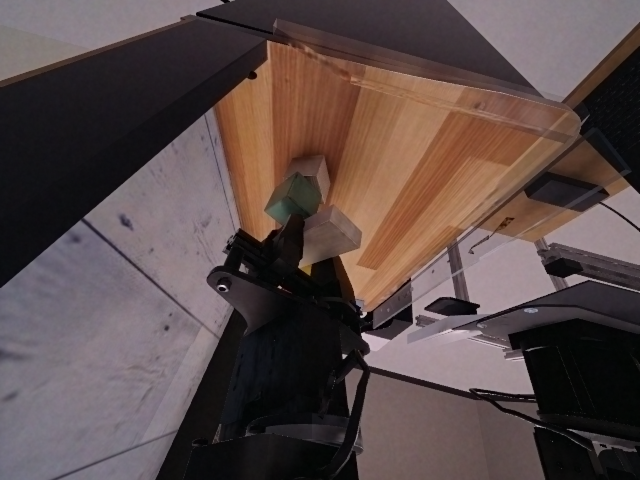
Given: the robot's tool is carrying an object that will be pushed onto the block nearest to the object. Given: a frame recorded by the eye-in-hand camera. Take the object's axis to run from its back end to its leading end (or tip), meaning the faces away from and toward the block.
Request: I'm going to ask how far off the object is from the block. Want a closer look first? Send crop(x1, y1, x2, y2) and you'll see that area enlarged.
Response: crop(230, 110, 410, 290)
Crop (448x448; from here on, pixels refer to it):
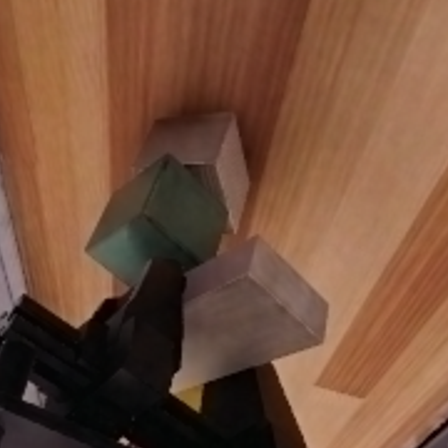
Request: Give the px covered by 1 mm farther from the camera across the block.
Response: 2.1
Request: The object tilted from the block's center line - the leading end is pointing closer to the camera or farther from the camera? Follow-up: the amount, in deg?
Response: Farther, 0.4 degrees
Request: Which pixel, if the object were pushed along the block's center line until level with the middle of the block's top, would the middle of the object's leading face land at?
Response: (189, 295)
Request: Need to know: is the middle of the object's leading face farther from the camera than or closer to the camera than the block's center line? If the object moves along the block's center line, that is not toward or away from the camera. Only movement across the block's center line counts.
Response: Farther
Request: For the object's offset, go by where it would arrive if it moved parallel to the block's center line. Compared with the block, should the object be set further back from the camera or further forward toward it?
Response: Further forward
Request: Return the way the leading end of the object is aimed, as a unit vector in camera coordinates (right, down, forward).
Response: [0.22, -0.78, 0.59]
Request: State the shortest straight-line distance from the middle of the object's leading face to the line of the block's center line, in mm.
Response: 18 mm
